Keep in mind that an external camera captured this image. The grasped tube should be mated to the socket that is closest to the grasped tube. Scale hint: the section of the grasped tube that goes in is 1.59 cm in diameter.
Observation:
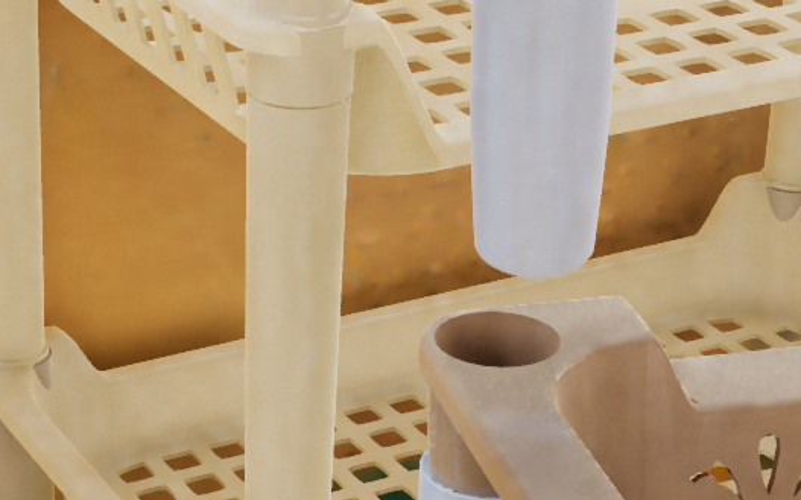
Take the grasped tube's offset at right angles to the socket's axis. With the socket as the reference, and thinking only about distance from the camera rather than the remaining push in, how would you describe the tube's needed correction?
Closer to the camera

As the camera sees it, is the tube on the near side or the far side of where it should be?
the far side

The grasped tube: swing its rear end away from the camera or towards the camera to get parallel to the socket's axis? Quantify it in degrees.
Away, 10 degrees

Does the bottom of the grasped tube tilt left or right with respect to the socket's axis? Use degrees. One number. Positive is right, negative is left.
1

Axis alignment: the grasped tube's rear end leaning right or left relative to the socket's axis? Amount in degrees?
Left, 1 degree

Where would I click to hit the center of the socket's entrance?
[497, 339]

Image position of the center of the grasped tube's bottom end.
[534, 245]

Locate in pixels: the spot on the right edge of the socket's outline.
[561, 343]

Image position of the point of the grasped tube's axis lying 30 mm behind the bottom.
[543, 35]

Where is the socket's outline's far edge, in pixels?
[499, 311]

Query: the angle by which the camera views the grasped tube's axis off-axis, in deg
56 degrees

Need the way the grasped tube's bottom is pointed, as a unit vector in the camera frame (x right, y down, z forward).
[0.03, 0.80, 0.60]

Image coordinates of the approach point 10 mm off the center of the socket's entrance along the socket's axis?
[502, 268]

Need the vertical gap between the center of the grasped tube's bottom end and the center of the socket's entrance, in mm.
13.2 mm

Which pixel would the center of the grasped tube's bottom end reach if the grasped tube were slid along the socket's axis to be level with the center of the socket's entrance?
[527, 338]
